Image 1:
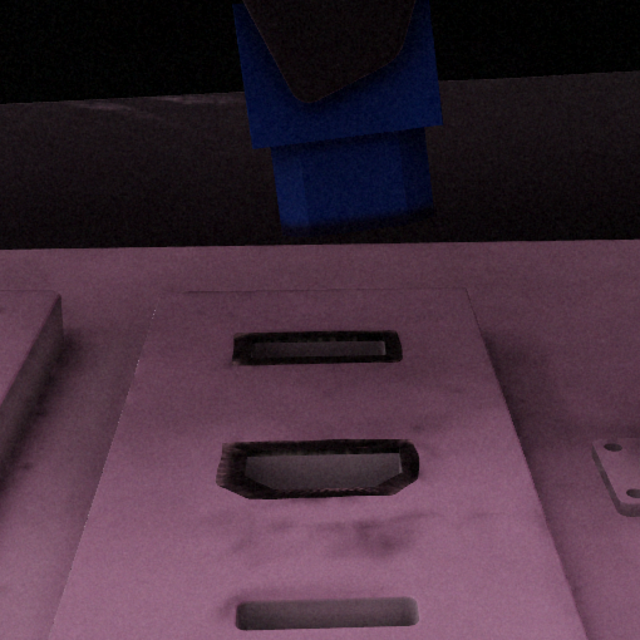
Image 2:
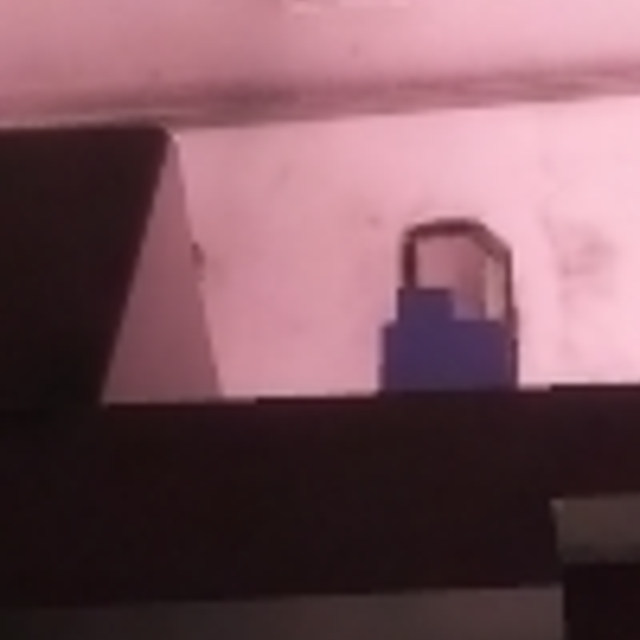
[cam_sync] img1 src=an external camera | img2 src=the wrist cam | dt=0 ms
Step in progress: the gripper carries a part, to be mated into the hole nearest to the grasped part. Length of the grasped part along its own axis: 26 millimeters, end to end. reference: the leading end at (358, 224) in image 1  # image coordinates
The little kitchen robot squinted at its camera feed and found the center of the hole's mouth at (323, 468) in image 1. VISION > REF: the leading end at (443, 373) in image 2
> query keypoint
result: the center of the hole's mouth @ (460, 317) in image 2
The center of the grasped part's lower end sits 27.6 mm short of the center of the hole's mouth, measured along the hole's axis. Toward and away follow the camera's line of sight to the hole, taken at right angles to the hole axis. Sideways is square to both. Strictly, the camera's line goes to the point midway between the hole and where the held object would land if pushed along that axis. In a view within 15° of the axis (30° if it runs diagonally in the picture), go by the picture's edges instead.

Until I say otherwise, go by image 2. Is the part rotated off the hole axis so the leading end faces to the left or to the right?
right
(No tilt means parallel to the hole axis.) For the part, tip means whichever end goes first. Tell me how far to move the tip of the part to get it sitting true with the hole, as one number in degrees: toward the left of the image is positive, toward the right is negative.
9°
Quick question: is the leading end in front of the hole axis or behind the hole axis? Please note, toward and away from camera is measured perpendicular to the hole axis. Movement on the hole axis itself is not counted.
in front
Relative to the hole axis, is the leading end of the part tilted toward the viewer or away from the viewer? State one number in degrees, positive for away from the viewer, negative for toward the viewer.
-4
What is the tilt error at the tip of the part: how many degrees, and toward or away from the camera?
4° toward the camera
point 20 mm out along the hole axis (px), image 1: (321, 306)
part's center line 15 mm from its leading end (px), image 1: (341, 94)
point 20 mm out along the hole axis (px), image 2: (491, 383)
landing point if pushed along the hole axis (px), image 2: (408, 283)
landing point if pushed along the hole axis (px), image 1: (359, 443)
